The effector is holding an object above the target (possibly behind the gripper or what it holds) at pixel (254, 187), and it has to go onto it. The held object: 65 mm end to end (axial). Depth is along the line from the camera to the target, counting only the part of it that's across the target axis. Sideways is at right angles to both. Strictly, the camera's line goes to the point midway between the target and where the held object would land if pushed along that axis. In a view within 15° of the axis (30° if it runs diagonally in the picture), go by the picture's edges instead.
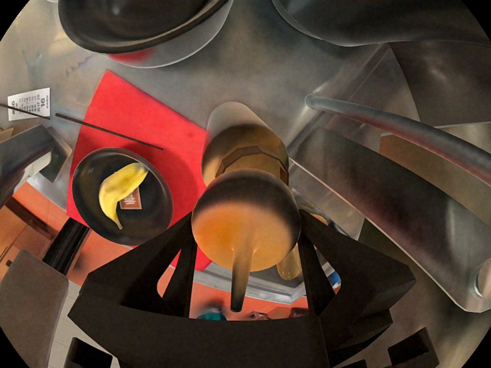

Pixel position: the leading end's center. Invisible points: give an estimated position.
(247, 216)

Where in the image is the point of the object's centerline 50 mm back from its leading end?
(248, 276)

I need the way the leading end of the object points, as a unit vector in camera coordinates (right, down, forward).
[0.01, -0.33, 0.94]

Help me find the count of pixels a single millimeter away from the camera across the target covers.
1.2

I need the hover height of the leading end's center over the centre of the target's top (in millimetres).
27.6 mm

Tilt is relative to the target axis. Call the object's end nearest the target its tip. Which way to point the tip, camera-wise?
Toward the camera.

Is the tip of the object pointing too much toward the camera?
No

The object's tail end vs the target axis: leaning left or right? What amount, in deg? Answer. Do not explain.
left, 8°

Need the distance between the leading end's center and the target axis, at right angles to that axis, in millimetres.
11.9 mm
